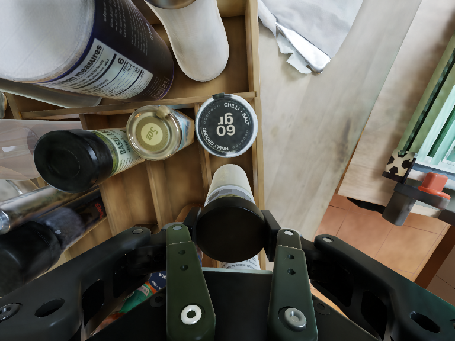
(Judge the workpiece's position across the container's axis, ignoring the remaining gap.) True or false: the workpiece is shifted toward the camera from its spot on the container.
True

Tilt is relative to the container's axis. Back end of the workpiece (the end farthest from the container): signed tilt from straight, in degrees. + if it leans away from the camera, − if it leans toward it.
8°
